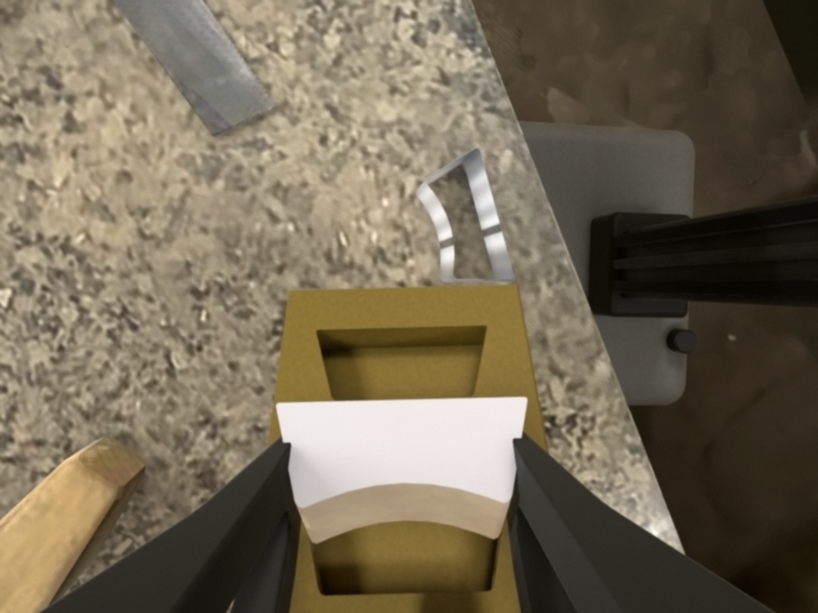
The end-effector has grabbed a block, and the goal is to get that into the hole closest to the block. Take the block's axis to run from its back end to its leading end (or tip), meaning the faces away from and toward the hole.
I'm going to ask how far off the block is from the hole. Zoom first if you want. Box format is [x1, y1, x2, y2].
[180, 123, 670, 613]
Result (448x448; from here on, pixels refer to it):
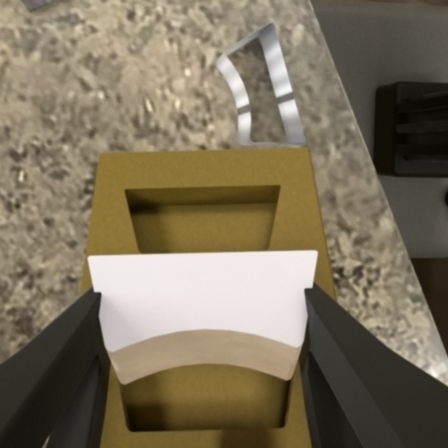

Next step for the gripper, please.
It's lined up and straight, so push it straight in.

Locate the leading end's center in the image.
(205, 335)

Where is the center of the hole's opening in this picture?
(206, 378)

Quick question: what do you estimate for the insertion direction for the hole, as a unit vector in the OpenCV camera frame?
[0.01, 0.62, 0.78]

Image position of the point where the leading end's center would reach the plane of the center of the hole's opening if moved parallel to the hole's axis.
(207, 375)

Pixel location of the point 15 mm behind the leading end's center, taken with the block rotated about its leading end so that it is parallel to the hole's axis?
(203, 307)

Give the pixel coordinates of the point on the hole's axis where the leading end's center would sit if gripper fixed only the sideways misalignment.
(203, 339)

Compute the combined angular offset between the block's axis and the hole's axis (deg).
2 degrees
